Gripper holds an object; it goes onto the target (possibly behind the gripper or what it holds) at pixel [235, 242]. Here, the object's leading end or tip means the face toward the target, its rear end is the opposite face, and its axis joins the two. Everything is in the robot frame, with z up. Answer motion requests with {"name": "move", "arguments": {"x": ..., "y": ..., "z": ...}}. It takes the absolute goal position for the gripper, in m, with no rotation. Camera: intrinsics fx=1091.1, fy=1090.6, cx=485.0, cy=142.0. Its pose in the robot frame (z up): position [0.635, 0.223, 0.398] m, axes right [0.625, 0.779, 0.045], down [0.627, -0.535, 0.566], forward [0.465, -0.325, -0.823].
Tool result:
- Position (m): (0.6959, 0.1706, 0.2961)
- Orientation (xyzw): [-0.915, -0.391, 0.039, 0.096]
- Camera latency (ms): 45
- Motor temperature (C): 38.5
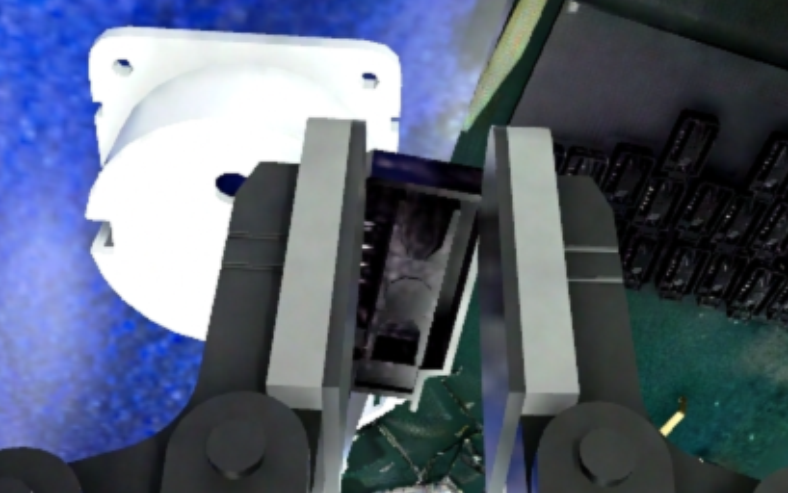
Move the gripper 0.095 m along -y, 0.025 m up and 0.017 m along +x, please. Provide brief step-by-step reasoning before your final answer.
Now at (0.6959, 0.1706, 0.2961)
Move by (0.0170, -0.0950, 0.0250)
x: 0.6959 + 0.0170 = 0.7129
y: 0.1706 - 0.0950 = 0.0756
z: 0.2961 + 0.0250 = 0.3211
Final answer: {"name": "move", "arguments": {"x": 0.7129, "y": 0.0756, "z": 0.3211}}

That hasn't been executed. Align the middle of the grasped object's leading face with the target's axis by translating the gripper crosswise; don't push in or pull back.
{"name": "move", "arguments": {"x": 0.6822, "y": 0.1510, "z": 0.2961}}
